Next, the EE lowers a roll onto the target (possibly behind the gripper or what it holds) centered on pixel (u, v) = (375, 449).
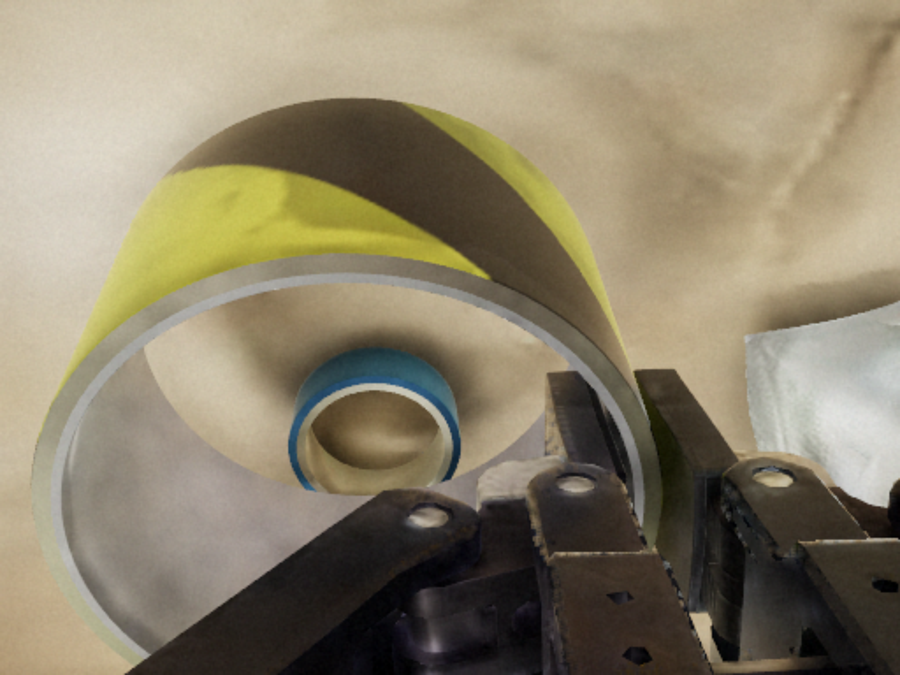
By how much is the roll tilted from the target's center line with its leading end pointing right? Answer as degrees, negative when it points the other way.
0
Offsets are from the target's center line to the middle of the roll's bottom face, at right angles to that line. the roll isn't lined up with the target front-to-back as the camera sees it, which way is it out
forward, toward the camera
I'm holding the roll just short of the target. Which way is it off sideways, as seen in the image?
Left.
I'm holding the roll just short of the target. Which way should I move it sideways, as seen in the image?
Right.
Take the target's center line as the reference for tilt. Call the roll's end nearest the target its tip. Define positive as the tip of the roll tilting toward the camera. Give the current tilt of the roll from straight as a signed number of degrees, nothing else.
4
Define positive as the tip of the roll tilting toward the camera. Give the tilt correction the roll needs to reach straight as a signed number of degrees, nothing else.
-4
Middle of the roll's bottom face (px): (360, 328)
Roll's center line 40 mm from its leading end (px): (355, 471)
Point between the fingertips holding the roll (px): (606, 427)
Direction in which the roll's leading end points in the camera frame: [-0.05, -0.53, 0.84]
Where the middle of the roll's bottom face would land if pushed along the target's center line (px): (361, 310)
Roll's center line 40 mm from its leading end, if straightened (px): (354, 457)
